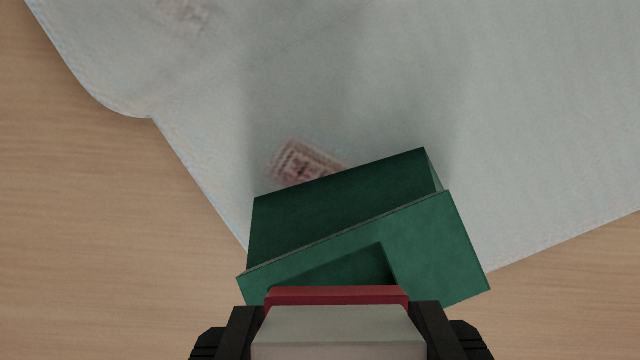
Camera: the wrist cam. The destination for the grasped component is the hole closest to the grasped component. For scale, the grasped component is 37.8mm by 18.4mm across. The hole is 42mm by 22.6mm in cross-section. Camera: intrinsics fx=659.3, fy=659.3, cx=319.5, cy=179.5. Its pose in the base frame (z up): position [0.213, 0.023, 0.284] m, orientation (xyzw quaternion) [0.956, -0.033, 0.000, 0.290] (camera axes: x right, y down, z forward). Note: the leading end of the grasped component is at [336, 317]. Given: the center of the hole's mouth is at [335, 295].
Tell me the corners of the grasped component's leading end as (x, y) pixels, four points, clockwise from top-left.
[271, 286], [400, 284], [402, 348], [271, 349]

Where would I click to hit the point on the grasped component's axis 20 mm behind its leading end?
[336, 331]

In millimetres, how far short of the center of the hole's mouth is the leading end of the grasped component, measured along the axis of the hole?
Hard to tell when looking along the axis: about 23 to 47 mm. A look from the side would help.

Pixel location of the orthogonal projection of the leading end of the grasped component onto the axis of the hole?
[335, 309]

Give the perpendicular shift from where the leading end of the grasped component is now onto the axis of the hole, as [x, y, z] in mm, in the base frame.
[0.0, 1.9, -1.4]

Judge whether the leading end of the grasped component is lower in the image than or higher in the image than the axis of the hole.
Lower

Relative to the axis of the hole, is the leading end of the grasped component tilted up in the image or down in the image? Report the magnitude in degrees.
1 degree up

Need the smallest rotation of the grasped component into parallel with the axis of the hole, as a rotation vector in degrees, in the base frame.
[-1, 0, 0]

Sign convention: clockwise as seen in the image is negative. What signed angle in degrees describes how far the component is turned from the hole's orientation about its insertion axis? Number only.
-22

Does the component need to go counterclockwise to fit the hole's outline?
Yes
